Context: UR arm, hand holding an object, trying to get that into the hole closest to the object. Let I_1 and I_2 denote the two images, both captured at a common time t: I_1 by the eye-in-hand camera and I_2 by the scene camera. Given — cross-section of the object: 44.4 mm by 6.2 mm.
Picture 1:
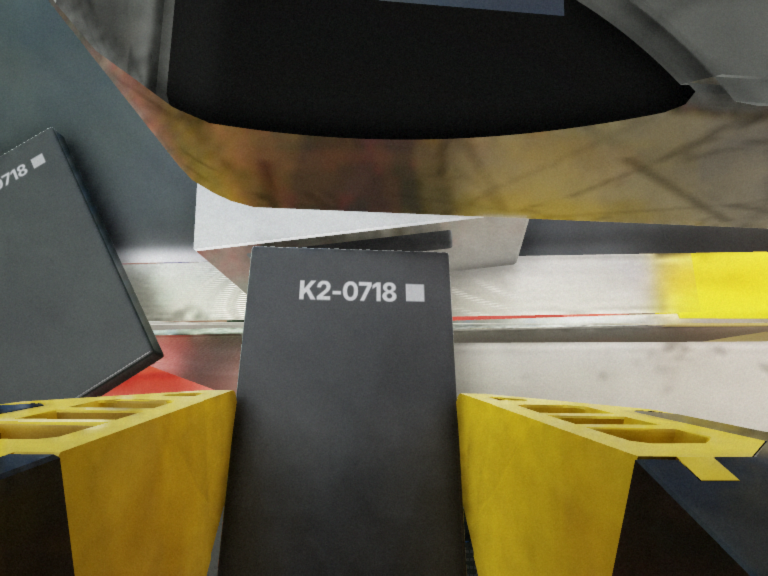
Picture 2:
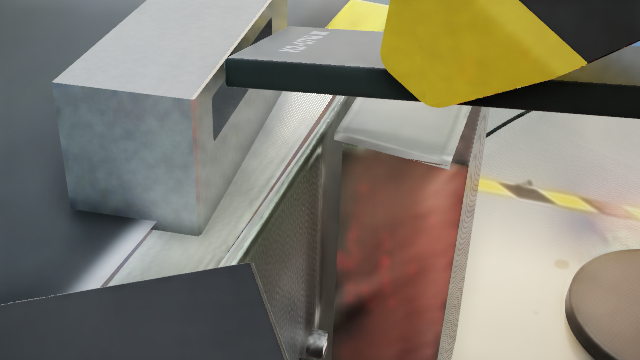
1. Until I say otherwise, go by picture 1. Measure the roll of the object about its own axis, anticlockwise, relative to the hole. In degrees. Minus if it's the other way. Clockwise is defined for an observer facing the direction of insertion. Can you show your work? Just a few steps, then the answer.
Across its leading end, its midline runs from (253, 251) to (446, 257)
Matched to the hole, that would run from (258, 259) to (448, 248)
So it's rolled about 12° clockwise
So: -12
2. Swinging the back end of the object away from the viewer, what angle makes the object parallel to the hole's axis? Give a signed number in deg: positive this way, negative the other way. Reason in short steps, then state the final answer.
If it were straight, the object would be seen about 67° from end-on
It's seen about 63° from end-on
Its back end leans 67 - 63 = 4° toward the viewer, so its leading end points away from the viewer
So: 4
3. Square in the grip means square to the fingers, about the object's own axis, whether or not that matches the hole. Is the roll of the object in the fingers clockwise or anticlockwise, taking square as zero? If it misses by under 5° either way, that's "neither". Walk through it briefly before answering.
Across its leading end, its midline runs from (253, 251) to (446, 257)
Square in the fingers, that would run from (253, 250) to (446, 257)
So it's rolled about 1° anticlockwise
So: neither
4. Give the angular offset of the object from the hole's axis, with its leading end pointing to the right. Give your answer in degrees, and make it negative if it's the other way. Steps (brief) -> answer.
Leading end at (351, 254)
50 mm back along its center line: (345, 485)
If it were straight, that would be at (363, 485)
The difference has a component of 17.3 px to the left
At about 5.12 px/mm, that's 17.3 / 5.12 = 3.4 mm
Its back end leans asin(3.4 / 50) = 4° that way, so its leading end points to the right
So: 4
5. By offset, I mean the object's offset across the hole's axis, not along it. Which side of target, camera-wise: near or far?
Near.
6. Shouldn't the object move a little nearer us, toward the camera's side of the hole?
No
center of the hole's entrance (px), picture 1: (350, 250)
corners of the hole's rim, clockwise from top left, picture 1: (245, 253), (452, 229), (452, 247), (260, 269)
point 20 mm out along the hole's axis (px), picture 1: (355, 330)
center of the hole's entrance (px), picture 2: (245, 73)
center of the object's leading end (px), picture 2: (259, 53)
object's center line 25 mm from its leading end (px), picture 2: (365, 60)
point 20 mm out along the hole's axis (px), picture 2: (329, 83)
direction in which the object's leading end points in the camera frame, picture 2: [-0.96, -0.10, 0.24]
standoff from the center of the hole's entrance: 3.1 mm
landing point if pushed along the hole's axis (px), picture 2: (246, 52)
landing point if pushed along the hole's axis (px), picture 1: (350, 241)
